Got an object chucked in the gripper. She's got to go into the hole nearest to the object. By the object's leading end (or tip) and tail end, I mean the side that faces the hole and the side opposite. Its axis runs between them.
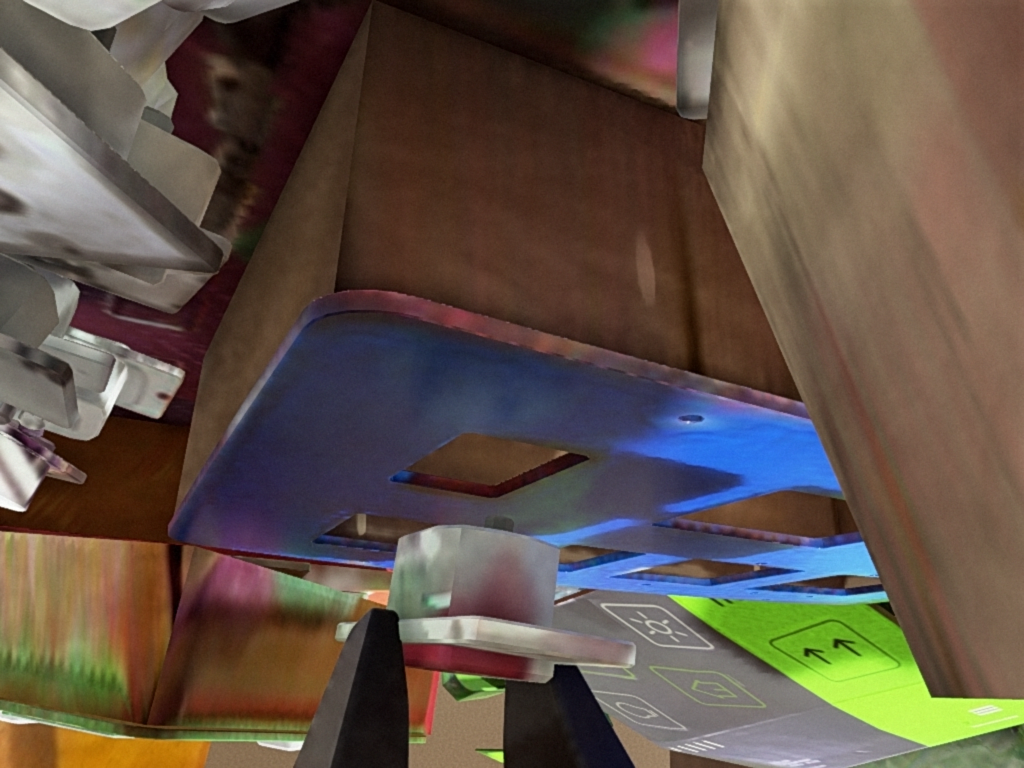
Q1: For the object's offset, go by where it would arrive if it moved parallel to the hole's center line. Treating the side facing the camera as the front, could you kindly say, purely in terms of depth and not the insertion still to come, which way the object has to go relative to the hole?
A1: Toward the front

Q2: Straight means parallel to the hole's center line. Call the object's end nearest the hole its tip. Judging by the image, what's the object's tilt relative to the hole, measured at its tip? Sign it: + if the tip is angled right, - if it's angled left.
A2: 4.2°

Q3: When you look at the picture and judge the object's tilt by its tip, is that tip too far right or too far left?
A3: The tip is too far right.

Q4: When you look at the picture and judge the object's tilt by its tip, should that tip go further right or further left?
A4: The tip should go further left.
